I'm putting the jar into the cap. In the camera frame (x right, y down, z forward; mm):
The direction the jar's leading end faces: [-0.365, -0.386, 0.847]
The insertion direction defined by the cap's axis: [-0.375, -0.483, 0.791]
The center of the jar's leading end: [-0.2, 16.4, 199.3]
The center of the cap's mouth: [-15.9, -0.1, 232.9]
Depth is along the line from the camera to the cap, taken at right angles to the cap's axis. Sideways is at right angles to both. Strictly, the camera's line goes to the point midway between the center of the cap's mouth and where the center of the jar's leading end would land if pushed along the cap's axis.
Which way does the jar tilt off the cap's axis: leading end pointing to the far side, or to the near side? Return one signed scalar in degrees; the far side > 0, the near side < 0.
6
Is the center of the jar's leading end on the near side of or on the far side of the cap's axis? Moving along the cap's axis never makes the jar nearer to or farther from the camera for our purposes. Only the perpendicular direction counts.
near side
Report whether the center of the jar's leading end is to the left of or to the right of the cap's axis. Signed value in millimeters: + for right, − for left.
2.0
